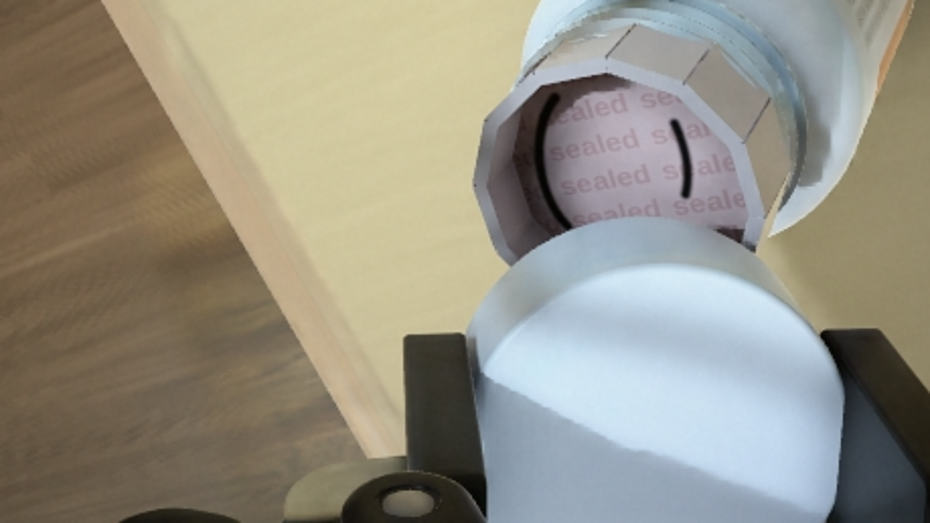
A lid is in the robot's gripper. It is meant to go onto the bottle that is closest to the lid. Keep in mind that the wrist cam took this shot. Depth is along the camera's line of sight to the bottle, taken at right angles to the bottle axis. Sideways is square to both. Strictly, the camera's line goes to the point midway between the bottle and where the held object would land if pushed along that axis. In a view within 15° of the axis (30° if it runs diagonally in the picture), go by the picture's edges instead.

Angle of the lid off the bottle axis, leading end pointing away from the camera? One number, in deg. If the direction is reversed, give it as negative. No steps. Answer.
21
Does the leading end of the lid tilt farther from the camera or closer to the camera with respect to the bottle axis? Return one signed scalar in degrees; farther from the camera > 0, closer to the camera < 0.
21
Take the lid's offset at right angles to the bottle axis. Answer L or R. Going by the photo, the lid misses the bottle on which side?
R
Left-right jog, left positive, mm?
14.3 mm
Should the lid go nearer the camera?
Yes
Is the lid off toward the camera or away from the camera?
away from the camera
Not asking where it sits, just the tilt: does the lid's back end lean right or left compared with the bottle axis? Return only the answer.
right
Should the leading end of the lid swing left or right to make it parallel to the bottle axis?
right
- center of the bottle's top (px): (612, 200)
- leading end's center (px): (633, 386)
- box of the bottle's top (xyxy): [473, 57, 765, 332]
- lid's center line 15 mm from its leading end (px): (654, 442)
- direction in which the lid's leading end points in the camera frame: [-0.02, -0.27, 0.96]
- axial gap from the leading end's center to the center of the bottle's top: 1.12 cm
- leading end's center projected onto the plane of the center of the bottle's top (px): (659, 340)
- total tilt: 28°
